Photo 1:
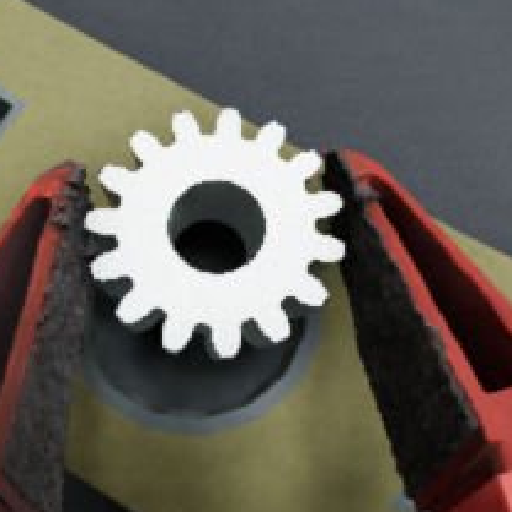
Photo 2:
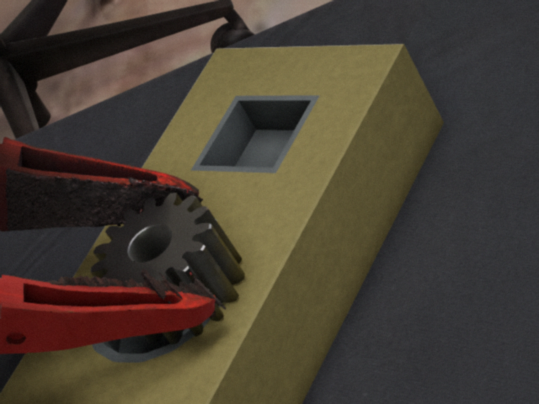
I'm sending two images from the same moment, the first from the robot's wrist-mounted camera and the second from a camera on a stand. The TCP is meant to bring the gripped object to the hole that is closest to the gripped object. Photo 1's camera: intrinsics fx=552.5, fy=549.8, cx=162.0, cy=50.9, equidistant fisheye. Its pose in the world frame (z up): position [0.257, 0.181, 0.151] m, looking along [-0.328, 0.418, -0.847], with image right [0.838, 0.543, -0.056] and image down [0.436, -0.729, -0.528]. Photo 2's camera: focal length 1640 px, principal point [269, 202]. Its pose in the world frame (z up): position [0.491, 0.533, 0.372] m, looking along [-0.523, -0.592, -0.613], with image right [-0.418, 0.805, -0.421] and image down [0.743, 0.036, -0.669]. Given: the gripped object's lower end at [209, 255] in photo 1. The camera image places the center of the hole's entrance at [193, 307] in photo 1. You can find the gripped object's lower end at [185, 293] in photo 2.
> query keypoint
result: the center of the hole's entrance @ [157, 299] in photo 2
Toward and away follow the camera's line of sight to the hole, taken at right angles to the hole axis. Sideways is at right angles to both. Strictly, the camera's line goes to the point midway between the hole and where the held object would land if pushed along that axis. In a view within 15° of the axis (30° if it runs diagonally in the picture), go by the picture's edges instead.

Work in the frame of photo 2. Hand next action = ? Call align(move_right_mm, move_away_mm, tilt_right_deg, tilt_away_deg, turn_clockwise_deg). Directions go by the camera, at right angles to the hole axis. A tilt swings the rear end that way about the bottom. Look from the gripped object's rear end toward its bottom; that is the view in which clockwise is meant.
align(-8.5, 7.0, 0, 1, 0)
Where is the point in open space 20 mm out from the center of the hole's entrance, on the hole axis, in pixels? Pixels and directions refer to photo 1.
[192, 296]
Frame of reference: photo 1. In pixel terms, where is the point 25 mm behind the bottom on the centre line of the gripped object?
[216, 226]
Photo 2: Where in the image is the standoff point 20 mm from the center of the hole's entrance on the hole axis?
[128, 259]
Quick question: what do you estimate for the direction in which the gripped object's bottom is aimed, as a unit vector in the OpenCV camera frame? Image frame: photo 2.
[0.42, 0.65, 0.63]
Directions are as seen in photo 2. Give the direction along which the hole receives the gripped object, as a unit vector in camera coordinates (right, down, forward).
[0.42, 0.67, 0.61]
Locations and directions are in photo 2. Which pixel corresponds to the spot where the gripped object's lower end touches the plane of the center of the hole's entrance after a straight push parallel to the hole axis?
[187, 294]
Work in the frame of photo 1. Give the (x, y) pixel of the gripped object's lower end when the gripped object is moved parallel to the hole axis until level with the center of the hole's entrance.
[209, 256]
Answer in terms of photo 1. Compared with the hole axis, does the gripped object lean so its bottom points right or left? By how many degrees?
left, 1 degree
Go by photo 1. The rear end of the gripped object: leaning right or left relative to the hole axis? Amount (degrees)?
right, 1 degree
